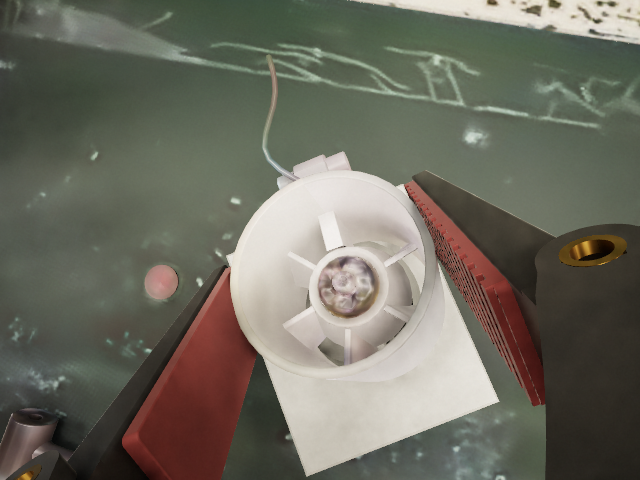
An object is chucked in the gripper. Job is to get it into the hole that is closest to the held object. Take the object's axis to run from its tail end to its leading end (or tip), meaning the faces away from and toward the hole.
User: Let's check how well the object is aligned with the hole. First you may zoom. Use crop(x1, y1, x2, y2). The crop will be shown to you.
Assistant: crop(210, 200, 480, 470)
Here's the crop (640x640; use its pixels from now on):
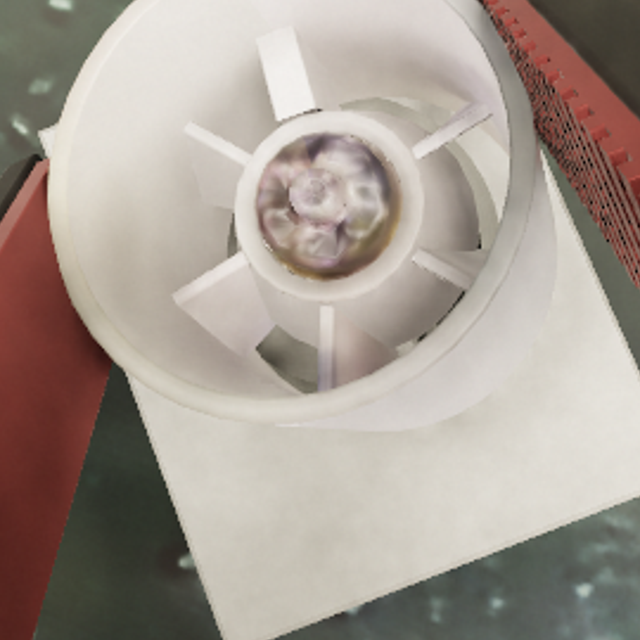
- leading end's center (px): (376, 248)
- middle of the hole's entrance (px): (342, 249)
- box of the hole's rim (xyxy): [186, 93, 502, 411]
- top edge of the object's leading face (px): (381, 84)
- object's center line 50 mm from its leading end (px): (285, 167)
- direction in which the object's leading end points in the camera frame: [0.32, 0.32, 0.89]

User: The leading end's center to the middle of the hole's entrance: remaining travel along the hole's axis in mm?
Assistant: Can't tell exactly when looking along the axis: roughly 10 to 29 mm. A look from the side would settle it.
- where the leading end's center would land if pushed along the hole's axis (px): (372, 244)

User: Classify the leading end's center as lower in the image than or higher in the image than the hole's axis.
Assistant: higher

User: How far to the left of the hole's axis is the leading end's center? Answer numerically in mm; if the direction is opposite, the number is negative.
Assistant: -5.5

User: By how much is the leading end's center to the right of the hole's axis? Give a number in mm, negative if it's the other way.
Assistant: 5.5

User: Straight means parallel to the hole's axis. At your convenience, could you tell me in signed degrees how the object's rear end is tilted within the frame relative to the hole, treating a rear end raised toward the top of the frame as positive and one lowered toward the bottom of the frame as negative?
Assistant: +12.2°

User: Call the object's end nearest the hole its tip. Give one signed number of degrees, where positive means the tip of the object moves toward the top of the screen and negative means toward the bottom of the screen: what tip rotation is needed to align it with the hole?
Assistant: 12.2

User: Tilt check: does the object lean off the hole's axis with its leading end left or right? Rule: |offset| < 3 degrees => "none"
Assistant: right

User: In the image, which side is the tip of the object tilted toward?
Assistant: Right
